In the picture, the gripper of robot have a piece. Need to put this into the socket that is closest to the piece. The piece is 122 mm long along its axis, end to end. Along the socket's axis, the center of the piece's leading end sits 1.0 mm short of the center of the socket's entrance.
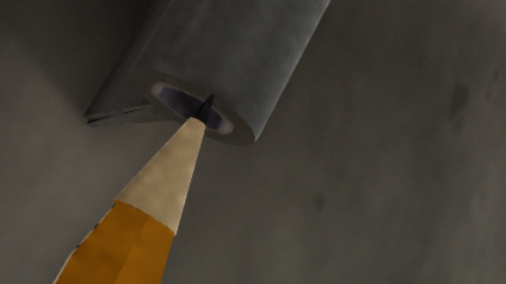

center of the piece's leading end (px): (212, 95)

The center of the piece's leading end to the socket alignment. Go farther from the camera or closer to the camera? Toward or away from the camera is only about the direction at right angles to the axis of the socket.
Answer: farther

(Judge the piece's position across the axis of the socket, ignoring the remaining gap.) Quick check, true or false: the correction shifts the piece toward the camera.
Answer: False
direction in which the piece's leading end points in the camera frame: [0.48, -0.83, 0.29]

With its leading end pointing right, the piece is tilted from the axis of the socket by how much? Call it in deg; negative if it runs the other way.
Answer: 0

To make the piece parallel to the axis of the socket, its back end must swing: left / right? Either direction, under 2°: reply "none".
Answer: none

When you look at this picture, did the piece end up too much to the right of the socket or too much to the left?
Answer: right
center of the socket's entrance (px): (191, 108)
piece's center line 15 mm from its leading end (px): (117, 265)
